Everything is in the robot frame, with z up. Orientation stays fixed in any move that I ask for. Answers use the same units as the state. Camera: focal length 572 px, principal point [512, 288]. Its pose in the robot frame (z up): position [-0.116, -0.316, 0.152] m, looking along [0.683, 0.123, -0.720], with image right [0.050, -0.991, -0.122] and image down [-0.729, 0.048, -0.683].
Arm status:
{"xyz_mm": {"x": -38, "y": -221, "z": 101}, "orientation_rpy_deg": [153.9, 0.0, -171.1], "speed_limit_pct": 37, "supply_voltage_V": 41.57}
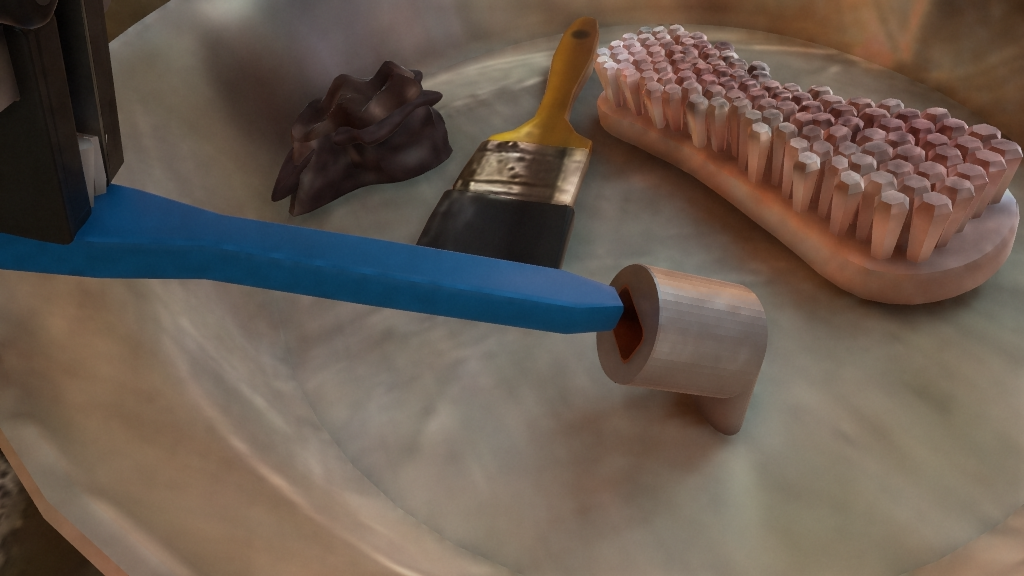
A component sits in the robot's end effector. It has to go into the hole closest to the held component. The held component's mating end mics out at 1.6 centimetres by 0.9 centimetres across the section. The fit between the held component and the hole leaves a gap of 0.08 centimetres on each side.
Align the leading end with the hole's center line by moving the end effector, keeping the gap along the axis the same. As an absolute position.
{"x": -39, "y": -220, "z": 98}
